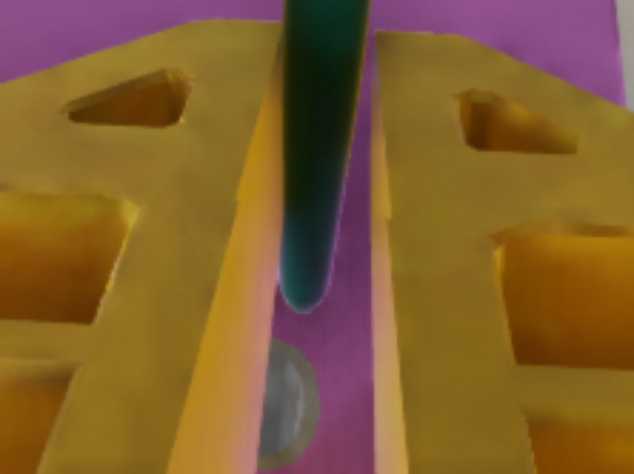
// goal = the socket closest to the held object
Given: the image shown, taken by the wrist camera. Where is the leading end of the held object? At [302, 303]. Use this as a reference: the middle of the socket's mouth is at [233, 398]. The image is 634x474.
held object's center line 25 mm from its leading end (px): [323, 50]
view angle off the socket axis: 28.5°
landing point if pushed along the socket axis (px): [294, 373]
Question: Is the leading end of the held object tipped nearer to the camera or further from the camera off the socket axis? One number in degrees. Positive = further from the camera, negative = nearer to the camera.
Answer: 1.5
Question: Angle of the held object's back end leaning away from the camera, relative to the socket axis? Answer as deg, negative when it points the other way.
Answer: -1.5
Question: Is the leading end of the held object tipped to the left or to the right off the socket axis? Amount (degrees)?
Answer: right, 0.8°
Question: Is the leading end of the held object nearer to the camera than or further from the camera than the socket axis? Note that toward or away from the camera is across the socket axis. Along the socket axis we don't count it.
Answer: further
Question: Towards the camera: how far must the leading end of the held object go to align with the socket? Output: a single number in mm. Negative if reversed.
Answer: 2
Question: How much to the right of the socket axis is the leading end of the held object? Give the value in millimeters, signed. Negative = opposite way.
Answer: 4
